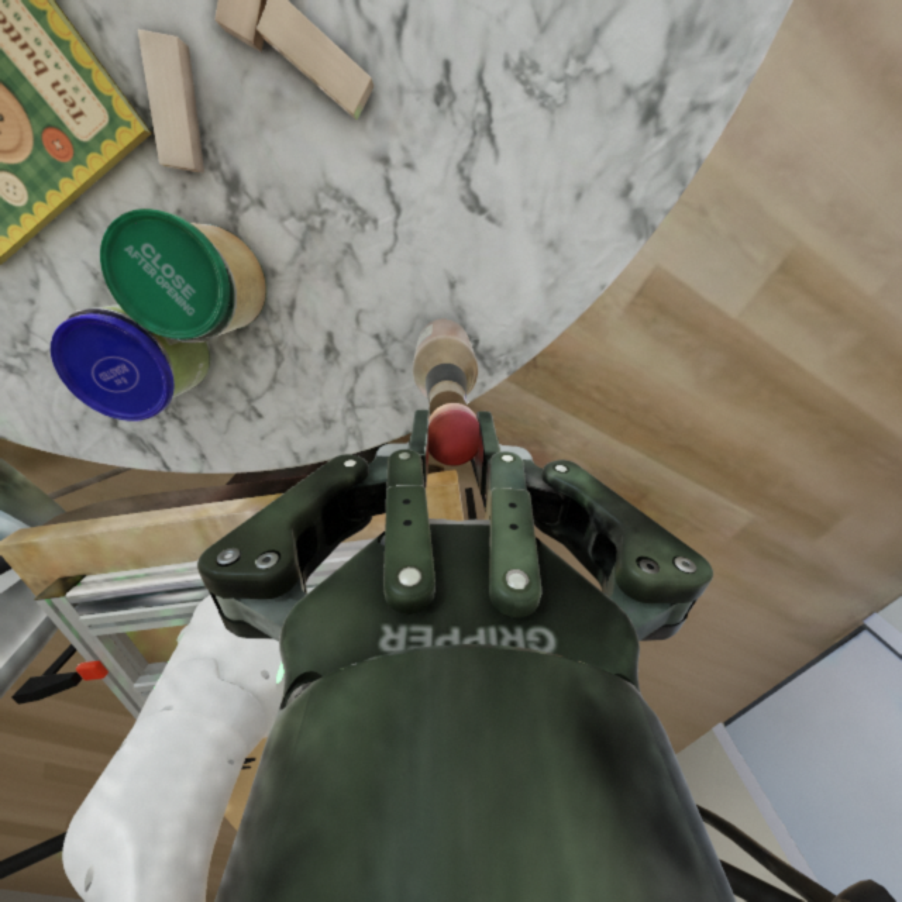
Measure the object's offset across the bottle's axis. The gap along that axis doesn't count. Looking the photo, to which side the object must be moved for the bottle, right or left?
Left
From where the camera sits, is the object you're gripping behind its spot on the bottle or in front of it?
In front
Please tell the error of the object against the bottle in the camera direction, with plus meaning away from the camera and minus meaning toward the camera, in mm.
-2.5 mm
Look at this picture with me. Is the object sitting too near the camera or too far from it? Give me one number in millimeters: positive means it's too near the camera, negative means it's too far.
+2.5 mm
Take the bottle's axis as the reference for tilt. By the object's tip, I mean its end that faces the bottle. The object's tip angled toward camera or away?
away
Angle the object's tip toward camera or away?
toward
